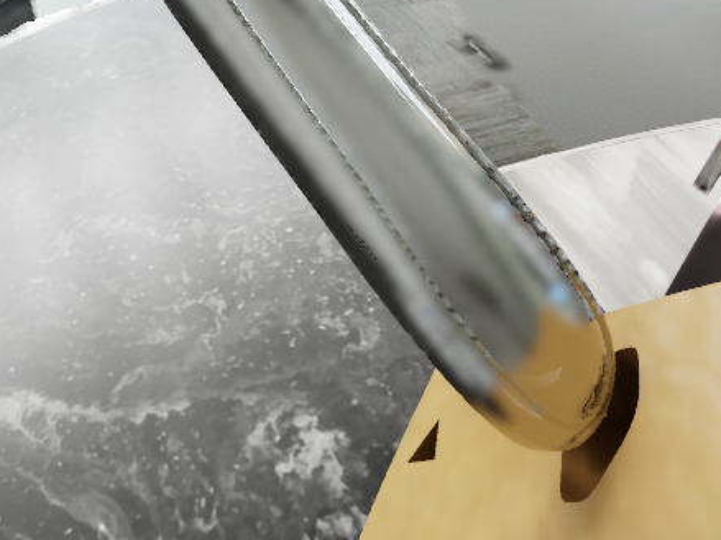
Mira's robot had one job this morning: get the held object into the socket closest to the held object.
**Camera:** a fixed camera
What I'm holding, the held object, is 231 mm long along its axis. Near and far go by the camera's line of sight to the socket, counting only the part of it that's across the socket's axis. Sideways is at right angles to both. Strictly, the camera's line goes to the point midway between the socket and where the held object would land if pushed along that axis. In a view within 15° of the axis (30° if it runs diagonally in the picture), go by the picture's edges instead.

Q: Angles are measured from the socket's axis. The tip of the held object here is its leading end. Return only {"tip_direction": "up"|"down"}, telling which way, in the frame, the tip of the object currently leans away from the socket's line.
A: {"tip_direction": "down"}

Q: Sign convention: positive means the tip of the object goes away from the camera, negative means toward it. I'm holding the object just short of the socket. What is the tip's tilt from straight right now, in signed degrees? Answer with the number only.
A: 2
